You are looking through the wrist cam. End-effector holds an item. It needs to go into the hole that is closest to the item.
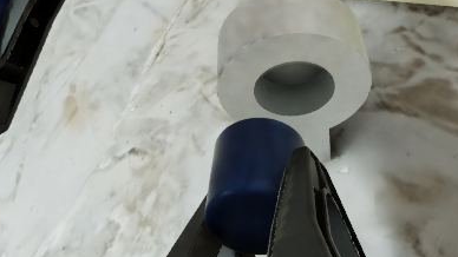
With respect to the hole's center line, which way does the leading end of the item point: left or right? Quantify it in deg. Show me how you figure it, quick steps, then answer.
Leading end at (260, 152)
20 mm back along its center line: (257, 208)
If it were straight, that would be at (263, 216)
The difference has a component of 4.5 px left
At about 3.94 px/mm, that's 4.5 / 3.94 = 1.1 mm
Its rear end leans asin(1.1 / 20) = 3° that way, so its leading end points right
Final answer: right, 3°
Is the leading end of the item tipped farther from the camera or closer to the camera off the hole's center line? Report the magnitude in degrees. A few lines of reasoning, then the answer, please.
Leading end at (260, 152)
20 mm back along its center line: (257, 208)
If it were straight, that would be at (263, 216)
The difference has a component of 7.6 px closer to the camera
At about 1.97 px/mm, that's 7.6 / 1.97 = 3.9 mm
Its rear end leans asin(3.9 / 20) = 11° that way, so its leading end points farther from the camera
Final answer: farther, 11°
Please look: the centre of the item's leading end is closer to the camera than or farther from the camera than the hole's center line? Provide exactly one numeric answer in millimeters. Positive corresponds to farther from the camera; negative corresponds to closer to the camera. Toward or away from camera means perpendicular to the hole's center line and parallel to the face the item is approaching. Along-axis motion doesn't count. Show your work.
Leading end at (260, 152), hole at (294, 90)
Gap along the axis ≈ 30.9 mm
Pushed straight in, it lands at (256, 74)
Its miss has a component of 19.1 px closer to the camera
Scale that way ≈ 2.05 px/mm
Offset = 19.1 / 2.05 = 9.3 mm
Final answer: -9.3
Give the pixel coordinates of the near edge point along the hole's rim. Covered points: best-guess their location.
(293, 61)
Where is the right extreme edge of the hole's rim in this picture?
(335, 87)
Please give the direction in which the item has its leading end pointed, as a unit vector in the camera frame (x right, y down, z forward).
[0.03, -0.57, 0.82]
